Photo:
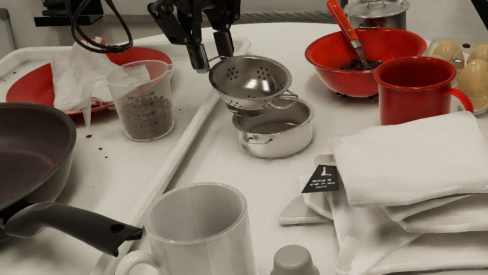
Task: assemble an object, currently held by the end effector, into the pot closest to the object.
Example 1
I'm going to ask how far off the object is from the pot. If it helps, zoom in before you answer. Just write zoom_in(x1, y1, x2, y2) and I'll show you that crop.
zoom_in(130, 0, 350, 220)
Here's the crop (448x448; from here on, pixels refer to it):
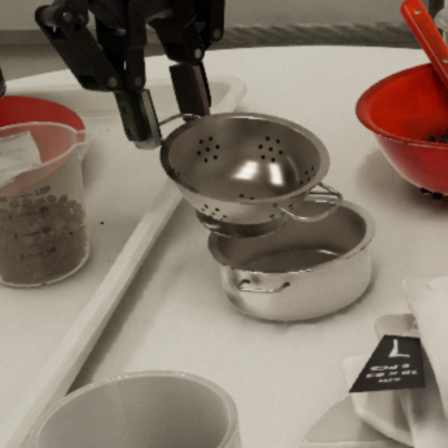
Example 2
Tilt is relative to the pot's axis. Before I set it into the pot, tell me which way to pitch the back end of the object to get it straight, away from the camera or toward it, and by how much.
Away from the camera by 10°
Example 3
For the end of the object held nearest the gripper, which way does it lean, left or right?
right
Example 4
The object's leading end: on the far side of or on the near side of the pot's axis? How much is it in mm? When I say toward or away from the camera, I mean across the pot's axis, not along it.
Far side, 22.4 mm
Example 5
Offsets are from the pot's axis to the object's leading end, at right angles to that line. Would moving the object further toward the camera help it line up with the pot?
Yes
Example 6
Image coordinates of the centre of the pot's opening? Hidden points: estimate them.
(291, 232)
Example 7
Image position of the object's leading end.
(241, 211)
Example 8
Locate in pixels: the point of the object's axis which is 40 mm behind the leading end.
(245, 155)
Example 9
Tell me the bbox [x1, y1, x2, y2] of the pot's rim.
[216, 199, 367, 269]
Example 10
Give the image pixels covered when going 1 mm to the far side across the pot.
0.8
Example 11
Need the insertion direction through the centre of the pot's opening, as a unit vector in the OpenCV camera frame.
[0.13, 0.87, 0.47]
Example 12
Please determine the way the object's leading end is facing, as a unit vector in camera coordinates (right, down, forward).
[-0.04, 0.79, 0.61]
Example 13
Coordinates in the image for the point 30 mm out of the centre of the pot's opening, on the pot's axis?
(285, 187)
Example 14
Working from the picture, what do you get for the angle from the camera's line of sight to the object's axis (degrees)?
55 deg
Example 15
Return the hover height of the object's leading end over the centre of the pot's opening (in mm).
7.4 mm
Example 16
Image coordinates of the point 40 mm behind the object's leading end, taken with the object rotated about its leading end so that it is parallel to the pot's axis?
(233, 151)
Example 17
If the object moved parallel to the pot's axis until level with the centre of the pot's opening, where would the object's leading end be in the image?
(243, 222)
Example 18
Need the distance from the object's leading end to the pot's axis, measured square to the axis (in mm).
35.5 mm
